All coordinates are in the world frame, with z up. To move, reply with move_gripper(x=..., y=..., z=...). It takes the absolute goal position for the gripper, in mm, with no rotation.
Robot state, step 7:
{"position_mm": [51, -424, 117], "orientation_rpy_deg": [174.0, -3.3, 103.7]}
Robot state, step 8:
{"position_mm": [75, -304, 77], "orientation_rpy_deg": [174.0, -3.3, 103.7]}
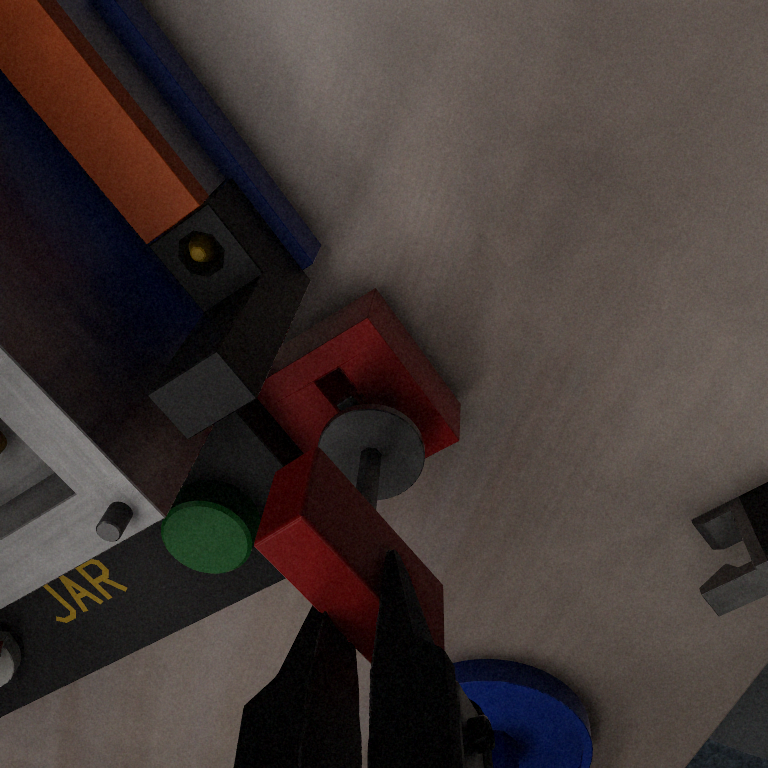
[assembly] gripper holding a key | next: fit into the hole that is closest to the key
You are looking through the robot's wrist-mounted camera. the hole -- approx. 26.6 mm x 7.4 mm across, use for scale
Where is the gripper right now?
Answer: [75, -304, 77]
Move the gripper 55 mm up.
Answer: move_gripper(x=75, y=-304, z=132)
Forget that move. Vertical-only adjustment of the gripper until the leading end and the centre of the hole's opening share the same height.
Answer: move_gripper(x=75, y=-304, z=73)
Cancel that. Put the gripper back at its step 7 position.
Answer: move_gripper(x=51, y=-424, z=117)
